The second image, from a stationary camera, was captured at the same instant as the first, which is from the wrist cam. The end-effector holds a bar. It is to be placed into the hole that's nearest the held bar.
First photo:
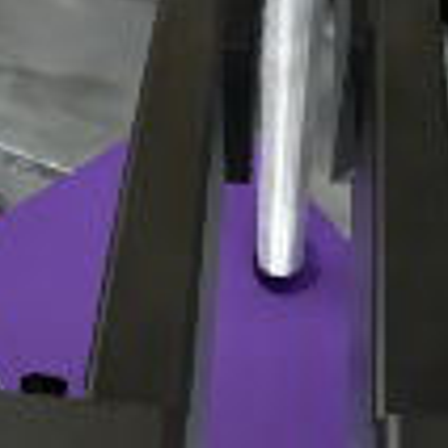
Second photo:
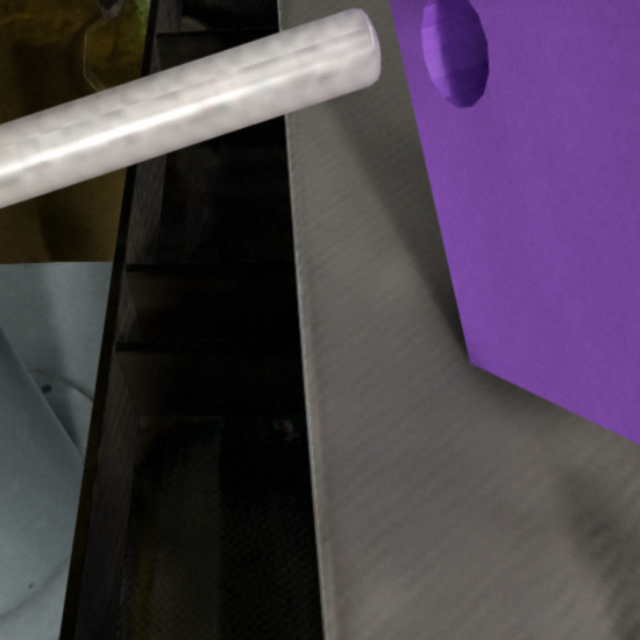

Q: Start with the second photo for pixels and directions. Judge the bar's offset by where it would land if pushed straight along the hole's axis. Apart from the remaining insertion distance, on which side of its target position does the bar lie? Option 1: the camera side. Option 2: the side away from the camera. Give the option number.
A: 1

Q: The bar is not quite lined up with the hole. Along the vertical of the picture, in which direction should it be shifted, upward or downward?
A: Downward

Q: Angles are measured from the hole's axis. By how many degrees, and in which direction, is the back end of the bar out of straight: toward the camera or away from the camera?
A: 9°, away from the camera

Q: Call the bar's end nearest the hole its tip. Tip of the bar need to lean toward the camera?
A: No
